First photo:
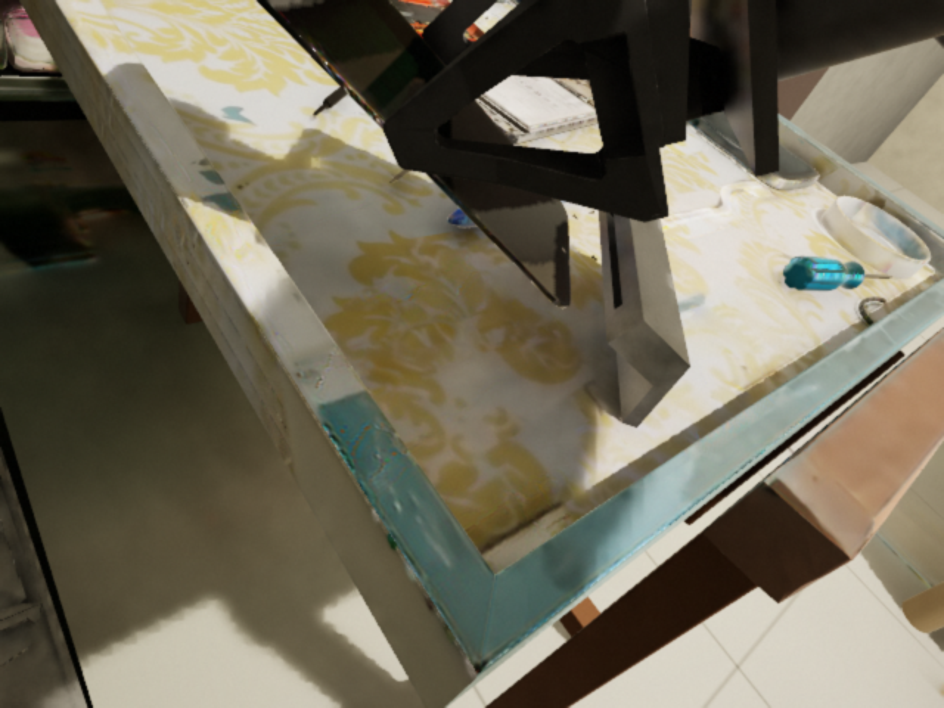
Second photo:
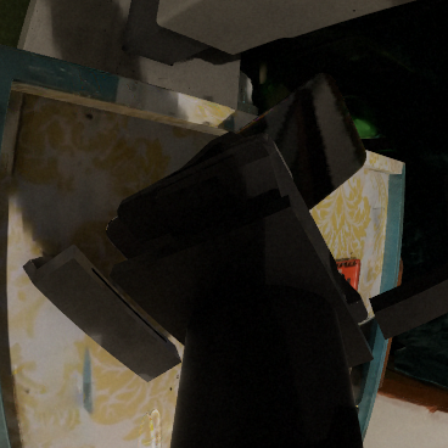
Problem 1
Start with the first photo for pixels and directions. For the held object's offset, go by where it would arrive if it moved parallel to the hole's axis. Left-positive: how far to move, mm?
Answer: -14.7 mm
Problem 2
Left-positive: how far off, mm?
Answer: 14.7 mm
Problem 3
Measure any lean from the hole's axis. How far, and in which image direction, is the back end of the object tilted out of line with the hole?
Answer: 3° to the right
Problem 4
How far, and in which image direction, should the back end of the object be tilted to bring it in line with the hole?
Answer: 3° to the left
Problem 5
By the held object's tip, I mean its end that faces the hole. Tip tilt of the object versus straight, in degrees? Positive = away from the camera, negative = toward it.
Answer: +3°
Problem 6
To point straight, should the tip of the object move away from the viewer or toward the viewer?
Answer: toward
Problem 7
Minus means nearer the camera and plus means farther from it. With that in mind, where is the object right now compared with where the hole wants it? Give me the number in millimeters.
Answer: -9.0 mm
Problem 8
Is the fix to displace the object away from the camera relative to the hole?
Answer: Yes
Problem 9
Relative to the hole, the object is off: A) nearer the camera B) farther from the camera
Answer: A
